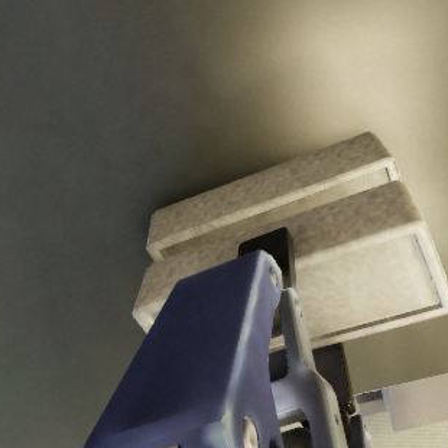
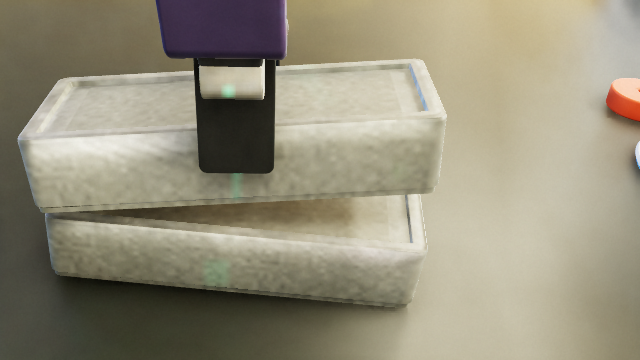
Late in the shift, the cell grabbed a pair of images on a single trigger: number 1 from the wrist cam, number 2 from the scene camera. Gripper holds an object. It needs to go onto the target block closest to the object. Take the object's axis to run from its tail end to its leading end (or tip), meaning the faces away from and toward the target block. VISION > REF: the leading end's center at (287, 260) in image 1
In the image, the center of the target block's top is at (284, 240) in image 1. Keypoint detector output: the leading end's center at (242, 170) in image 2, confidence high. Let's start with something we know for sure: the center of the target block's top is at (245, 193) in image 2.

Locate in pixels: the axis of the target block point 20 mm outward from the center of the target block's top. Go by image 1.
(289, 268)
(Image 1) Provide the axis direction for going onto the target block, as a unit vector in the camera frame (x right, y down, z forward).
[-0.10, -0.41, 0.91]
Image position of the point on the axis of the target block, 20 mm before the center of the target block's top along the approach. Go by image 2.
(247, 144)
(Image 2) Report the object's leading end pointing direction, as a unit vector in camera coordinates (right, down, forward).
[0.05, 0.86, 0.50]
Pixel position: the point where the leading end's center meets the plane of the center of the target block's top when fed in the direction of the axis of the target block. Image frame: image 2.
(241, 197)
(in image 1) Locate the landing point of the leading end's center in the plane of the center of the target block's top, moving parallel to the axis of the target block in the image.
(284, 244)
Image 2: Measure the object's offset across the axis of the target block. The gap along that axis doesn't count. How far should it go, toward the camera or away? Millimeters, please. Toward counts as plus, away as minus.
-2.6 mm
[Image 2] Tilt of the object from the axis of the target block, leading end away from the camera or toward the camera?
Toward
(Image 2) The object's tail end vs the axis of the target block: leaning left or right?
Left
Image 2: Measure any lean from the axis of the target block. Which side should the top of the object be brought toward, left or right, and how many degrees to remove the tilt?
Right, 8°
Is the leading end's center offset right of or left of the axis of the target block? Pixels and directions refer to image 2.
Left
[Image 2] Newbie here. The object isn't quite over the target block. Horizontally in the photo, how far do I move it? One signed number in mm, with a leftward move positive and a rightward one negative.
-1.2 mm
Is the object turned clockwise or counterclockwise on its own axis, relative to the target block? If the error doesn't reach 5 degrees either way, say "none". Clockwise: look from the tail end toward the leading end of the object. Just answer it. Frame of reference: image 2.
none
